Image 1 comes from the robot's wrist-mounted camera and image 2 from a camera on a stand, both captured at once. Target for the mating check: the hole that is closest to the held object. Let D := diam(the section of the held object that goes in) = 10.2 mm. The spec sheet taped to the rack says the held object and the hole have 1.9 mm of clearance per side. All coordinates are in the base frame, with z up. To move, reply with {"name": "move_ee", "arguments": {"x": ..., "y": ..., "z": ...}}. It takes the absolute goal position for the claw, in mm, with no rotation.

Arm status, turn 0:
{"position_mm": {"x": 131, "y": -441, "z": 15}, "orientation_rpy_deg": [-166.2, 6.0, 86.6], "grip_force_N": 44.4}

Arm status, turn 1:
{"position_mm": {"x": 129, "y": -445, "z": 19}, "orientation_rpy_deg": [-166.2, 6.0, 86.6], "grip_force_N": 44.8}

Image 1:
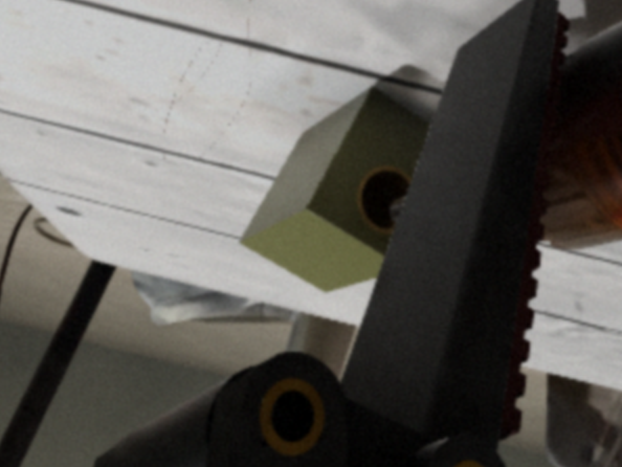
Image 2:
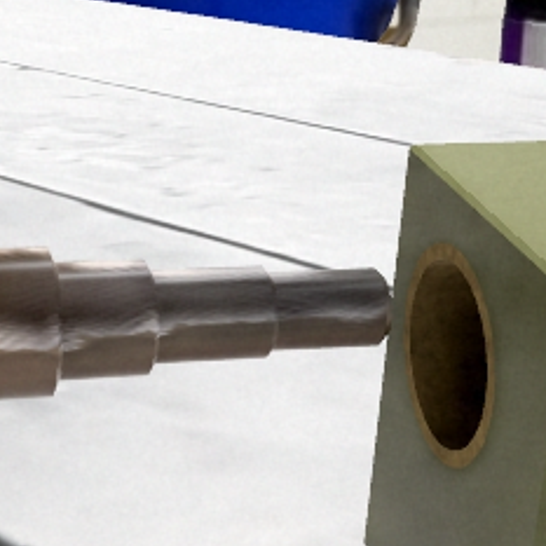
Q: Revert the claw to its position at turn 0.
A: {"name": "move_ee", "arguments": {"x": 131, "y": -441, "z": 15}}
